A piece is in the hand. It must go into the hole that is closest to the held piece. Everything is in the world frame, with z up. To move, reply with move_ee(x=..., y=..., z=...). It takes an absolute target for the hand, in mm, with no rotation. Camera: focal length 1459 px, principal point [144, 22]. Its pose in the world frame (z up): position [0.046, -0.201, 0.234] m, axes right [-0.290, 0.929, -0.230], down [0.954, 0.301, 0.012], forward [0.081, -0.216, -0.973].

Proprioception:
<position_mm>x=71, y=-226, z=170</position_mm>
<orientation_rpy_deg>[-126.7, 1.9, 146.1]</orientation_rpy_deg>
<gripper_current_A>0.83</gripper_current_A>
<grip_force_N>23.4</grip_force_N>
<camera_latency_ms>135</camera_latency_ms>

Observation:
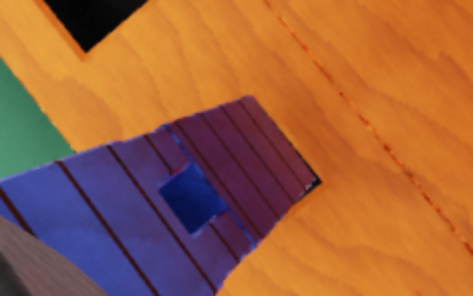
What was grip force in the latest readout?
23.4 N
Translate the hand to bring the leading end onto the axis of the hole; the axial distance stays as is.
move_ee(x=74, y=-227, z=170)
